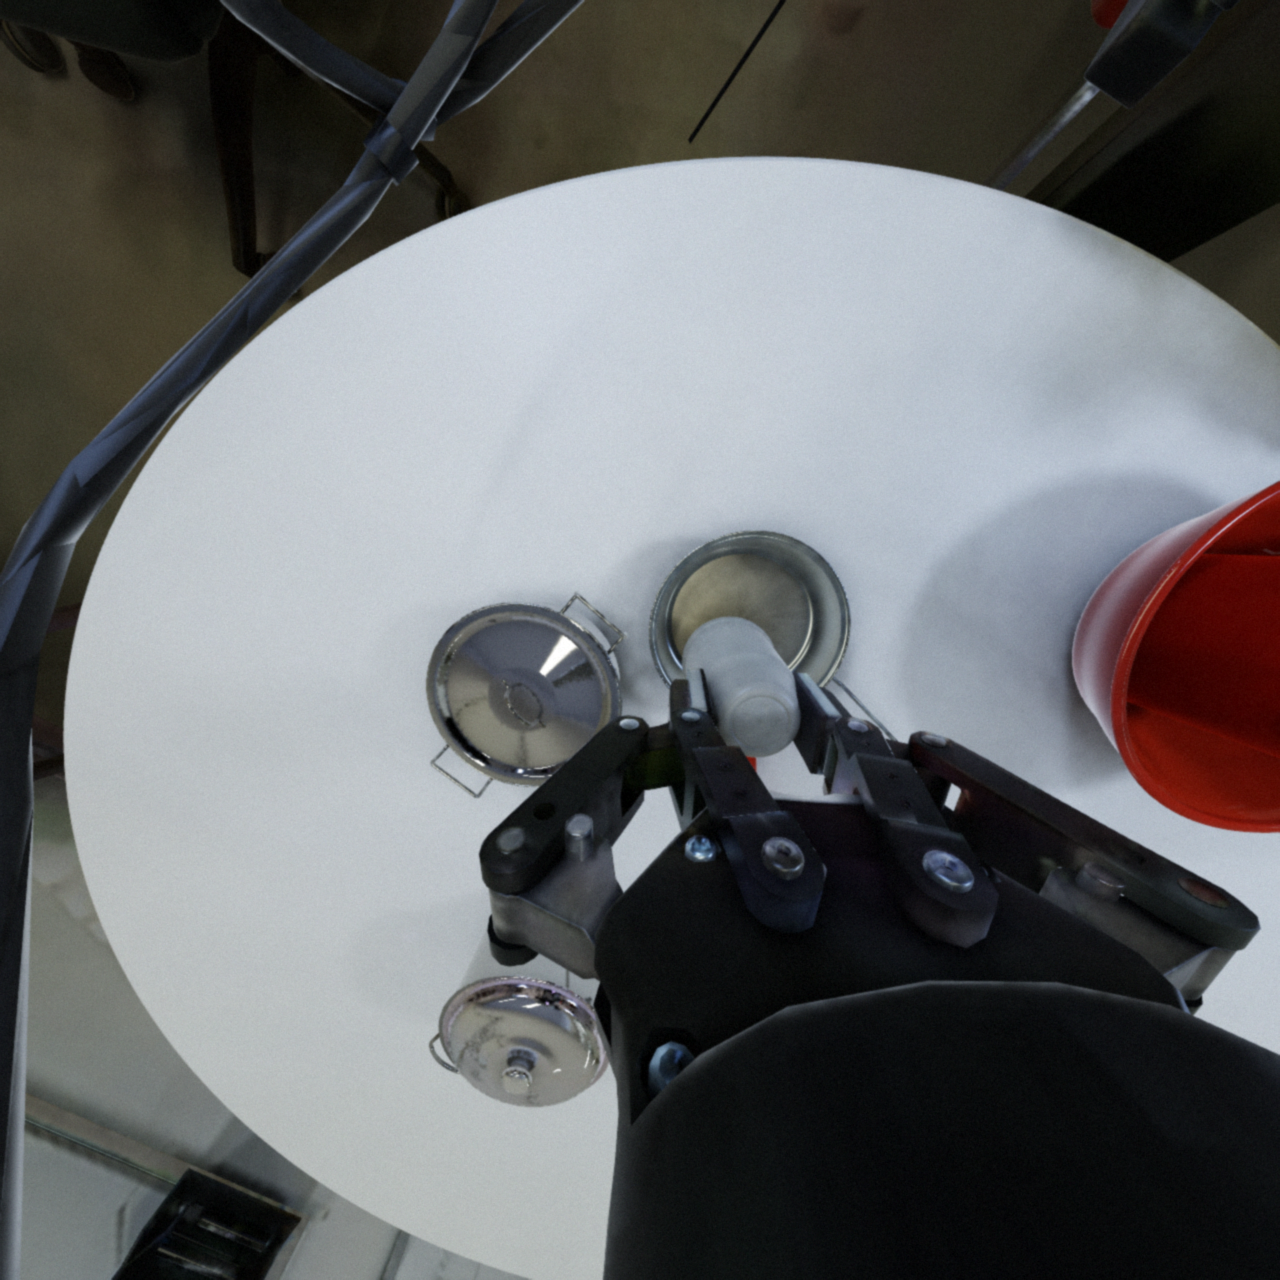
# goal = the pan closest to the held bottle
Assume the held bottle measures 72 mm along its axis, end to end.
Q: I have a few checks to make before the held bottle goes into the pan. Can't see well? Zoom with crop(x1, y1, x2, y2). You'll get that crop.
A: crop(570, 470, 940, 840)
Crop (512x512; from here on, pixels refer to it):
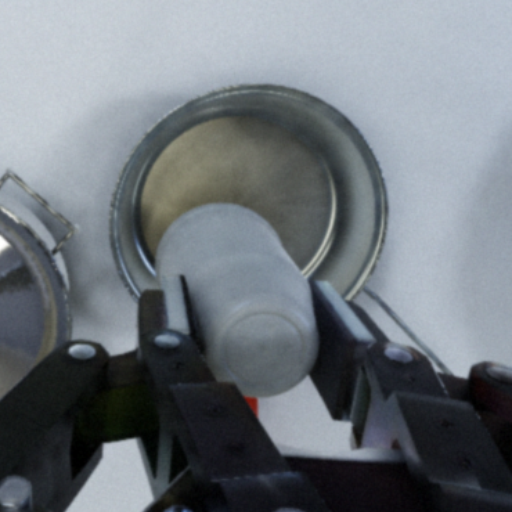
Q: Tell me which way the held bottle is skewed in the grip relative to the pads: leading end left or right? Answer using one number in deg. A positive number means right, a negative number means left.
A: 0
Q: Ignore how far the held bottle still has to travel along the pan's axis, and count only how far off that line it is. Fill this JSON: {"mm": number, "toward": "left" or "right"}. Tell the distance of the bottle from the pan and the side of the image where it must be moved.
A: {"mm": 9.8, "toward": "right"}
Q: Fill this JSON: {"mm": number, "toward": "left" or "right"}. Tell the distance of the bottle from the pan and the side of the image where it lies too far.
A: {"mm": 9.8, "toward": "left"}
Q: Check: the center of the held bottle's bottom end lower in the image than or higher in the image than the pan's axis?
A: lower
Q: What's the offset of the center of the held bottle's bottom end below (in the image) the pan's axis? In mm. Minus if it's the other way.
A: 13.8
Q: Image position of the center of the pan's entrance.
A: (246, 226)
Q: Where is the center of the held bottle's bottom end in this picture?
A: (217, 264)
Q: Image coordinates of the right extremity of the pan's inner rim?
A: (380, 227)
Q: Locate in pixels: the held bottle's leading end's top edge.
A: (221, 202)
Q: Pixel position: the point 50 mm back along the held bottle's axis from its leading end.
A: (245, 316)
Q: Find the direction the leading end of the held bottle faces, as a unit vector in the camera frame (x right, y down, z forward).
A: [0.06, -0.24, 0.97]
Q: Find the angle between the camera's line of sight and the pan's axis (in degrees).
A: 18°
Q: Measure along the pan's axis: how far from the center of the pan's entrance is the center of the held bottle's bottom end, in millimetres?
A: 2.4 mm
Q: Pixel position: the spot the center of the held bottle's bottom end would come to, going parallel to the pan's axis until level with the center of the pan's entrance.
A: (216, 262)
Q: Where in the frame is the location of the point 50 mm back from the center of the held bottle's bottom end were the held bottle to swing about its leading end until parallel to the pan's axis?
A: (245, 319)
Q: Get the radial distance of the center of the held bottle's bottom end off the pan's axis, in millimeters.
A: 16.9 mm
